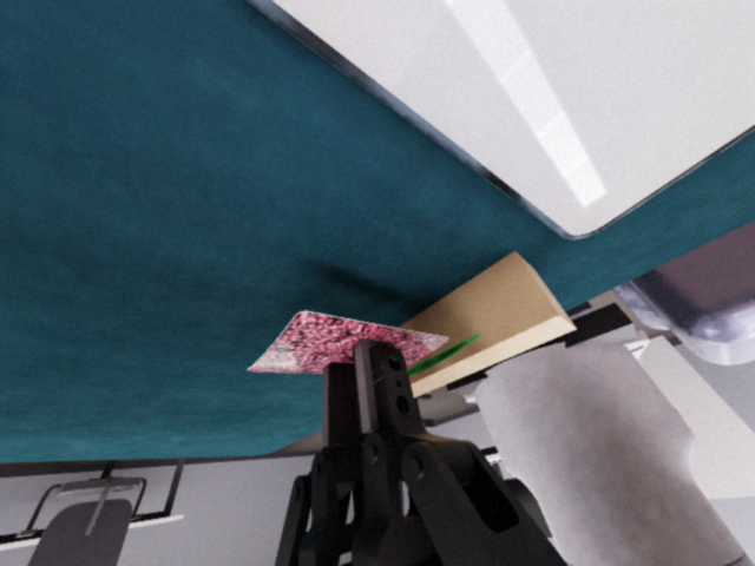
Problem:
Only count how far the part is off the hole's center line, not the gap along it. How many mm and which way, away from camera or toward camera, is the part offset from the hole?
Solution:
5 mm away from the camera.

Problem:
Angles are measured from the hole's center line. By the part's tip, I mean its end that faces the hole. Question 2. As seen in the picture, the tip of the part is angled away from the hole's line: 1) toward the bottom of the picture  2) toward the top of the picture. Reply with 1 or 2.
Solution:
2

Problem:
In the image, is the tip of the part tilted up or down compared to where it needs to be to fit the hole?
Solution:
up
